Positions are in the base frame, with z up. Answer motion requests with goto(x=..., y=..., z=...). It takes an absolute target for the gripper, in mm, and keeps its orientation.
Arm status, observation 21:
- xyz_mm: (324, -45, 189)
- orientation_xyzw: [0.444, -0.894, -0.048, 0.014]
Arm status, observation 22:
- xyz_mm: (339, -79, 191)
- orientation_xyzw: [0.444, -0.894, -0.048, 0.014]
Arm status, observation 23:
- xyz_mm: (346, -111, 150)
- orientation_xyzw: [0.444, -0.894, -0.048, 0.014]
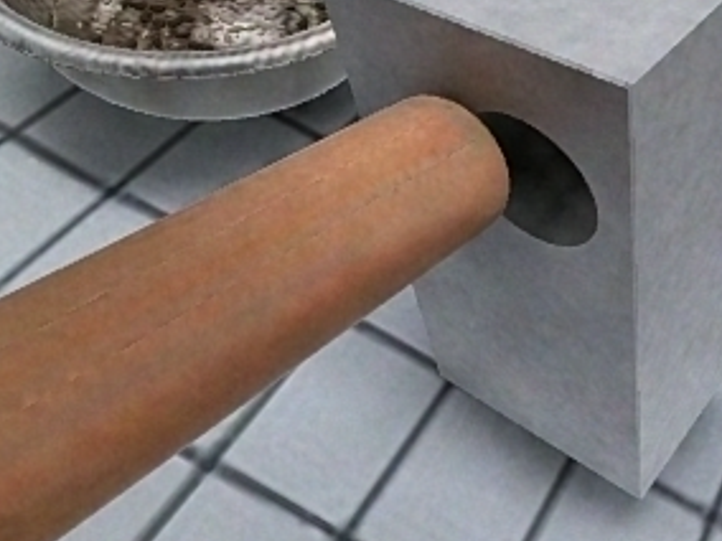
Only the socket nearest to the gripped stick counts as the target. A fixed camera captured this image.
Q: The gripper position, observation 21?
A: (324, -45, 189)
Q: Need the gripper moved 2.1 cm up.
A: goto(x=346, y=-111, z=171)
